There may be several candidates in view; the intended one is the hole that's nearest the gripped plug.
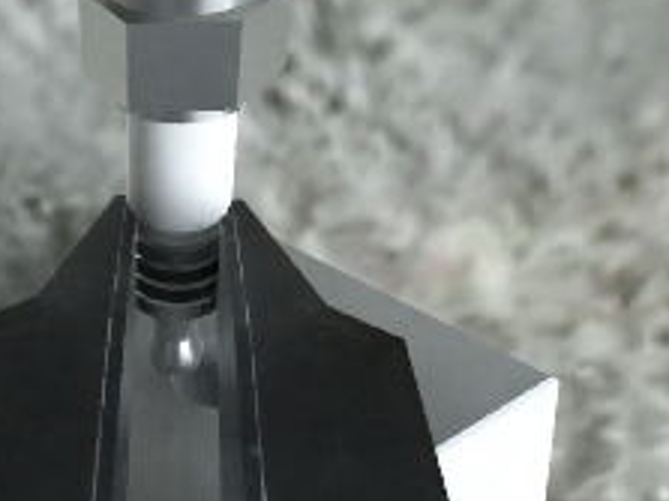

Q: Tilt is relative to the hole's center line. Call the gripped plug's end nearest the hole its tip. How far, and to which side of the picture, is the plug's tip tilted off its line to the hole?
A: 7° to the left
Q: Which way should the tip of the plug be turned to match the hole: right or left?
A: Right
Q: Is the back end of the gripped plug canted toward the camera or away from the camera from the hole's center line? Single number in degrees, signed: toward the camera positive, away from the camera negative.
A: 5
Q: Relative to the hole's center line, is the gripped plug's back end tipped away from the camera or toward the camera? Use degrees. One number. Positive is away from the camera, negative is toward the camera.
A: -5
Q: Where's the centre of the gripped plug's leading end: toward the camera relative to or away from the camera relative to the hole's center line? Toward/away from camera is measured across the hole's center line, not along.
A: Toward
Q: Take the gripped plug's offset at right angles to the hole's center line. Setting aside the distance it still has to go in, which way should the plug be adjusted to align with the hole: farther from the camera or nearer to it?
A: Farther
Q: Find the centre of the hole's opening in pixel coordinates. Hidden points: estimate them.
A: (235, 368)
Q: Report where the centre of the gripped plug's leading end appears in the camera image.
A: (174, 359)
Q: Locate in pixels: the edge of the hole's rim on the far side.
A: (229, 331)
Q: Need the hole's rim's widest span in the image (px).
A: 132
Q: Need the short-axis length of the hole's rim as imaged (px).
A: 79
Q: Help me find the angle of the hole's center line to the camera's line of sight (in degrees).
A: 52
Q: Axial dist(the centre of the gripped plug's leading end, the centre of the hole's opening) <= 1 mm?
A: No
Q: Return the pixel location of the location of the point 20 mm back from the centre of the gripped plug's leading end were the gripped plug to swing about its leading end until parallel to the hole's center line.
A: (154, 205)
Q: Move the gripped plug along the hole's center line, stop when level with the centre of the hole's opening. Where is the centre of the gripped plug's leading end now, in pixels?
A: (178, 389)
